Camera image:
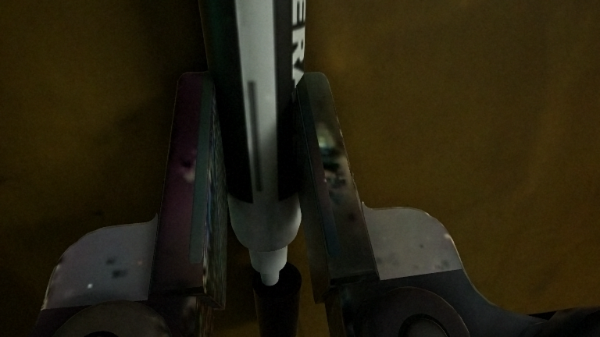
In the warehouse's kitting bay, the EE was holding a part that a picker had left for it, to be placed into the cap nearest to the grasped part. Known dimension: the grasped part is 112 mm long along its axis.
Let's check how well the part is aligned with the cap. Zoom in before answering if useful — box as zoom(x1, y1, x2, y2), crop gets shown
zoom(220, 190, 350, 320)
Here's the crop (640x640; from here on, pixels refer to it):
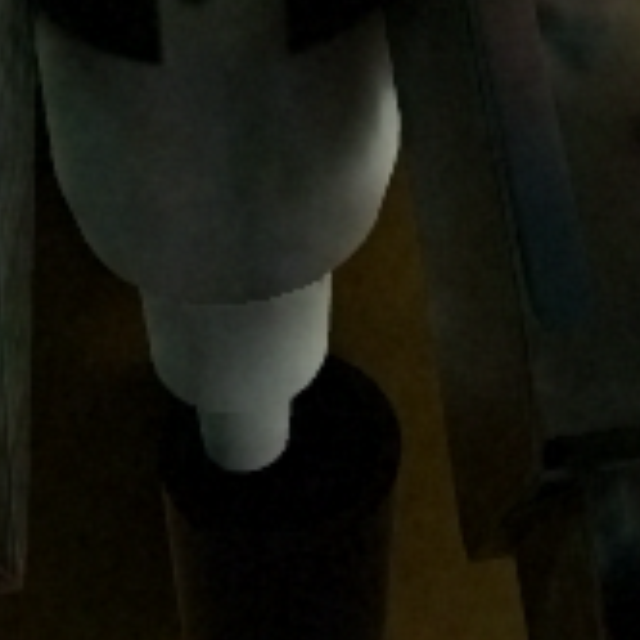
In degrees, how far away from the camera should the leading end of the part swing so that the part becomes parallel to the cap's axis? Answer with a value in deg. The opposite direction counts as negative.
-1
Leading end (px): [245, 434]
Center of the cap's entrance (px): [280, 443]
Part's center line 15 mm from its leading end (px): [235, 257]
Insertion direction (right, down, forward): [-0.02, 0.84, 0.55]
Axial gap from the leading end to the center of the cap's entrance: 0.09 cm
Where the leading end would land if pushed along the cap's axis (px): [246, 444]
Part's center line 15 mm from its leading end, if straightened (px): [237, 254]
